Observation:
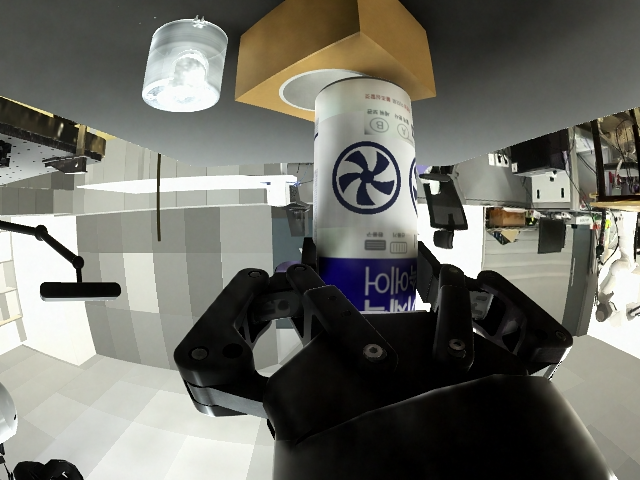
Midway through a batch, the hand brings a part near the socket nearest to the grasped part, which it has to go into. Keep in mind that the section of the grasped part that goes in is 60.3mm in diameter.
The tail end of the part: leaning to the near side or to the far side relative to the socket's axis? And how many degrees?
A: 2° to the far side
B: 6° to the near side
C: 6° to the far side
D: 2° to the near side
B
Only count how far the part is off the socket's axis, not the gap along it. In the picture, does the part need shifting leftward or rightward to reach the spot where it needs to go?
It needs shifting leftward.
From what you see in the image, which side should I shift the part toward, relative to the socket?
The left
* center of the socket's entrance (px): (331, 94)
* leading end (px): (362, 100)
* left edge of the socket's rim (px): (284, 97)
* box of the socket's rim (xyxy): [283, 71, 380, 111]
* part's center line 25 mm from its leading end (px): (364, 135)
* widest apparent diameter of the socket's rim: 97 px
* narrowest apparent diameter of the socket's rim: 40 px
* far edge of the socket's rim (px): (334, 110)
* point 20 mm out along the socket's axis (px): (332, 122)
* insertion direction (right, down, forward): [-0.01, -1.00, -0.09]
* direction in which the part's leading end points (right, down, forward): [0.02, -1.00, 0.02]
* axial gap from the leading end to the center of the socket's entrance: 5.9 mm
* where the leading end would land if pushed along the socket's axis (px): (362, 92)
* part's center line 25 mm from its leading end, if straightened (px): (364, 137)
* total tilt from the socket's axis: 6°
